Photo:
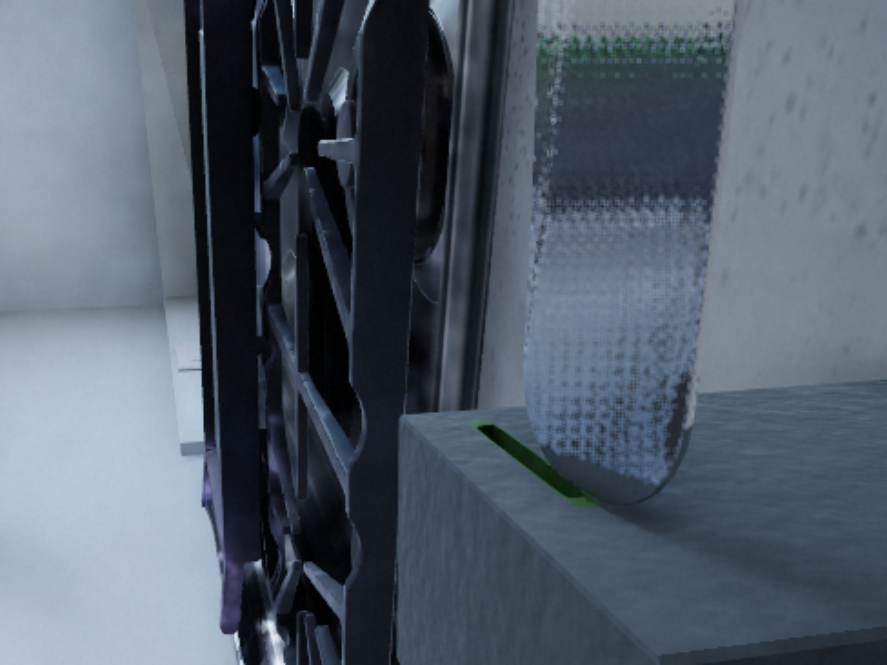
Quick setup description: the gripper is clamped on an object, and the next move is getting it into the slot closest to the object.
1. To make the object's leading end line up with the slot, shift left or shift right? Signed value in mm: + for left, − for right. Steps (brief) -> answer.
Leading end at (589, 492), slot at (526, 457)
Gap along the axis ≈ 0.6 mm
Pushed straight in, it lands at (588, 497)
Its miss has a component of 65.0 px right
Scale that way ≈ 8.61 px/mm
Offset = 65.0 / 8.61 = 7.5 mm
Final answer: 7.5
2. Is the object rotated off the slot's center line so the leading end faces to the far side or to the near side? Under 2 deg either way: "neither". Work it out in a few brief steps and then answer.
If it were straight, the object would be seen about 70° from end-on
It's seen about 69° from end-on
Its back end leans 70 - 69 = 1° to the near side, so its leading end points to the far side
Final answer: neither
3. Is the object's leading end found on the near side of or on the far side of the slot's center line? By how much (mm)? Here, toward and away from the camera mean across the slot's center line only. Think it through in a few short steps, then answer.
Leading end at (589, 492), slot at (526, 457)
Gap along the axis ≈ 0.6 mm
Pushed straight in, it lands at (588, 497)
Its miss has a component of 36.6 px to the near side
Scale that way ≈ 2.7 px/mm
Offset = 36.6 / 2.7 = 13.6 mm
Final answer: 13.6 mm to the near side
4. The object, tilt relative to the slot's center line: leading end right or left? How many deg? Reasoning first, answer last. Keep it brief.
Leading end at (589, 492)
30 mm back along its center line: (609, 211)
If it were straight, that would be at (614, 211)
The difference has a component of 5.1 px left
At about 10.45 px/mm, that's 5.1 / 10.45 = 0.5 mm
Its back end leans asin(0.5 / 30) = 1° that way, so its leading end points right
Final answer: 1 deg right
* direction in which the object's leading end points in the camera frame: [0.04, 0.93, 0.36]
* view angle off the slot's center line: 72 deg
